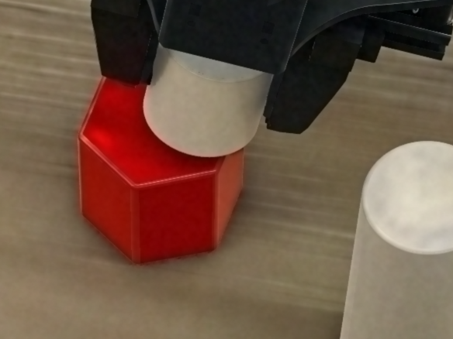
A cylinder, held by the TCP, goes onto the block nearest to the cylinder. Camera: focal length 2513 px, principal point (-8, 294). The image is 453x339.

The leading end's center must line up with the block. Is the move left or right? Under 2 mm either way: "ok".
left
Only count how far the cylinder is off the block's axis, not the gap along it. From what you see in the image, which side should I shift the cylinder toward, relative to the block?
The left
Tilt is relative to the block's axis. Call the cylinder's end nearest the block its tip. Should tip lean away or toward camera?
away
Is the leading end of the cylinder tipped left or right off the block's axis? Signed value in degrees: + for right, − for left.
-10
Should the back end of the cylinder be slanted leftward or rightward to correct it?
It should be slanted leftward.
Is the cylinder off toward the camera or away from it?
toward
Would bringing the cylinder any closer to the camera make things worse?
Yes
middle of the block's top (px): (161, 119)
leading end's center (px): (200, 112)
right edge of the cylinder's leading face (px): (258, 118)
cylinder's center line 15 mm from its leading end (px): (211, 73)
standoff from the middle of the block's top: 5.8 mm
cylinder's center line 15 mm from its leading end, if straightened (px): (200, 80)
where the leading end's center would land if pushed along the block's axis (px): (200, 125)
